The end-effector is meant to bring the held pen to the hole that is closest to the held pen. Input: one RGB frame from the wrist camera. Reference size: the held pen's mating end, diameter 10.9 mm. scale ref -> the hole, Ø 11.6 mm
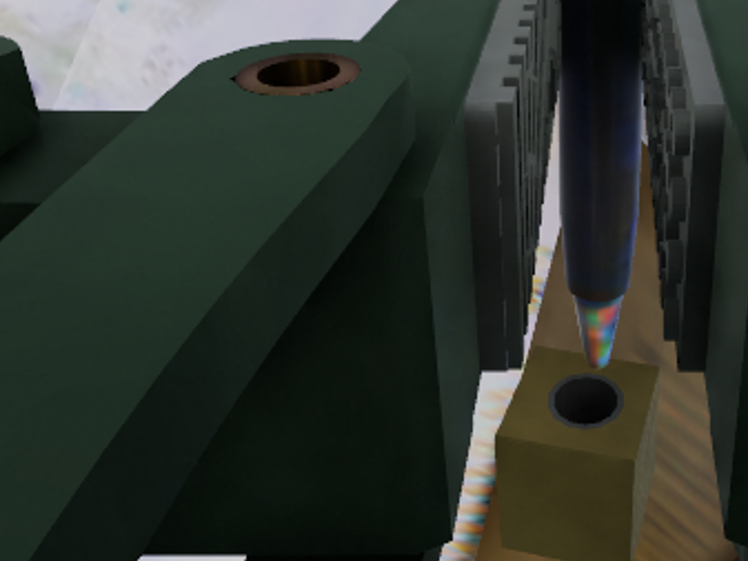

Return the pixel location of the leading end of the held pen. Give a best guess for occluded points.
(597, 368)
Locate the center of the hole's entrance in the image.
(585, 400)
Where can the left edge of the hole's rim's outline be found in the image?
(553, 400)
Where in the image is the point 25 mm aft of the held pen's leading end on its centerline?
(598, 247)
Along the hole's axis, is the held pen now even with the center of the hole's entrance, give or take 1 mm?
no
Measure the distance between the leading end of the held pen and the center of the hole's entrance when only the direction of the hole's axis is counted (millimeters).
11.2 mm
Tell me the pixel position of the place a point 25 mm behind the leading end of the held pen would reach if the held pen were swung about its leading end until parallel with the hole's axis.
(598, 249)
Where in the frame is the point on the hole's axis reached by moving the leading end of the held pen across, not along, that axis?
(586, 353)
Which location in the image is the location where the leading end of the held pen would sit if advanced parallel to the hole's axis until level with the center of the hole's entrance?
(596, 415)
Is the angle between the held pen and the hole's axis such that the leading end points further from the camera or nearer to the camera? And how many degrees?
nearer, 1.0 degrees
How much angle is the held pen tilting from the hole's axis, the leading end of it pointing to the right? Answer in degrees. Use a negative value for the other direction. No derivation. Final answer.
0.1
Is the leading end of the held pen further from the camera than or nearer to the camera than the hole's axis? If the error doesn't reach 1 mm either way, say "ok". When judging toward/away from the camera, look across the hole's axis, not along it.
nearer
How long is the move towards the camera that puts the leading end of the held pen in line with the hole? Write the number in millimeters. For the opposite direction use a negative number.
-3.7
